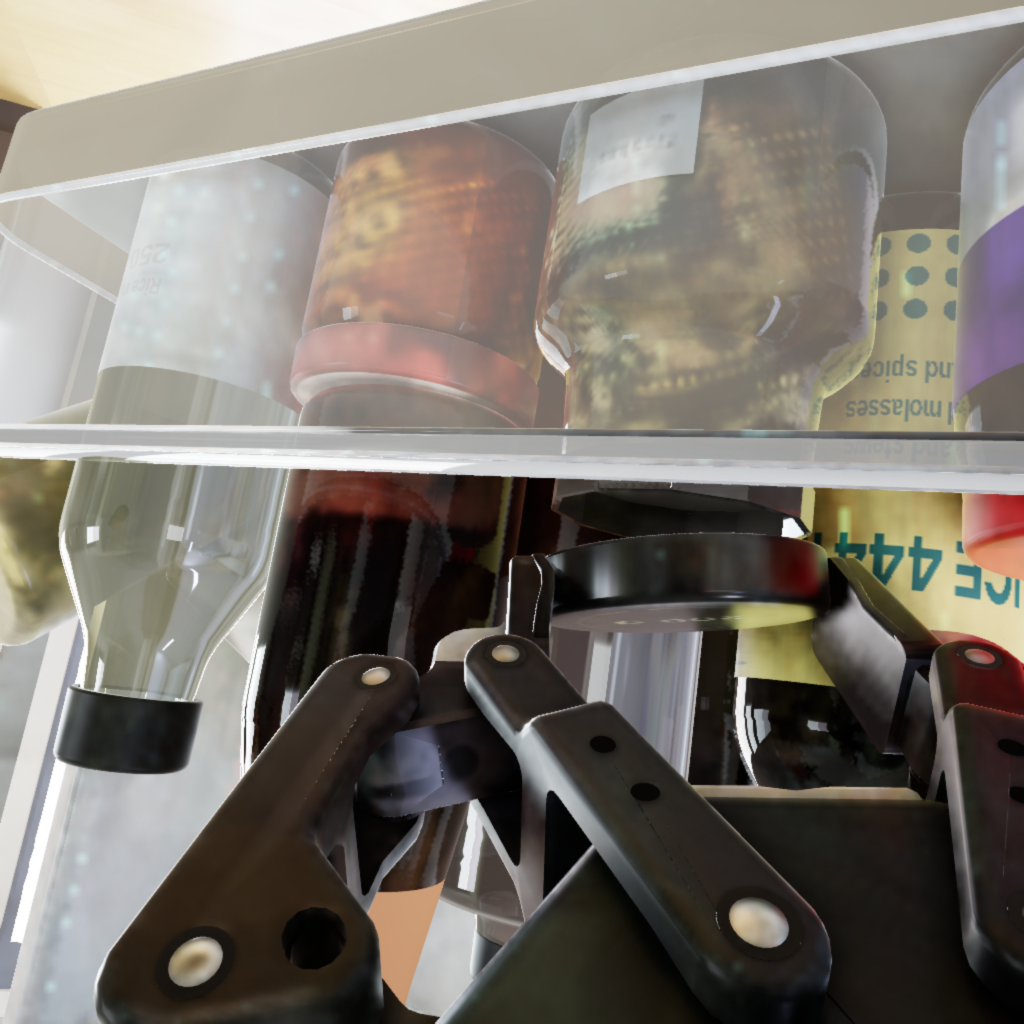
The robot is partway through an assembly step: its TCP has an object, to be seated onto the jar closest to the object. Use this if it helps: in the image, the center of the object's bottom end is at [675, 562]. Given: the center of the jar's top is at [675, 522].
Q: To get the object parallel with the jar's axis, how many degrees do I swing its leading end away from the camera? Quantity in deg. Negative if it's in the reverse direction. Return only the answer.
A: -1
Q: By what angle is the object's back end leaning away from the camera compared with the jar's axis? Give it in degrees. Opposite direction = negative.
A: -1
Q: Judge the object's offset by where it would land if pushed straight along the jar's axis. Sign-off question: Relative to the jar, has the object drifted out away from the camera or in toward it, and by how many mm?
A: Out away from the camera, 4 mm
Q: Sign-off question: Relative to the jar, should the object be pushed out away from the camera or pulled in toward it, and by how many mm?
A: In toward the camera, 4 mm
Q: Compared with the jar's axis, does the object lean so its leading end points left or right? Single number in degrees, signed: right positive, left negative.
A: -10
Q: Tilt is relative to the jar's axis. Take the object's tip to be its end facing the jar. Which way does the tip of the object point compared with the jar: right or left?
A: Left
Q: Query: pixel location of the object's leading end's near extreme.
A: [679, 532]
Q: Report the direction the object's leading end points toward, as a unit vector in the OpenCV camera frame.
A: [-0.01, -0.97, 0.24]
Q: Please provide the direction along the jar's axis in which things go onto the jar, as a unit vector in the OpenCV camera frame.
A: [0.16, -0.97, 0.19]
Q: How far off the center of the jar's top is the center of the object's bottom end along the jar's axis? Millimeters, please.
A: 7 mm
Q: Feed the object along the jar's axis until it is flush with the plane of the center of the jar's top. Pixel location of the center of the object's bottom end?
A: [680, 527]
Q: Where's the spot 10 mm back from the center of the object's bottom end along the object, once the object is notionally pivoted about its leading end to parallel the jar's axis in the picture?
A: [670, 609]
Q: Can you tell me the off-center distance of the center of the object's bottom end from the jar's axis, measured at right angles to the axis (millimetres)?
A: 4 mm
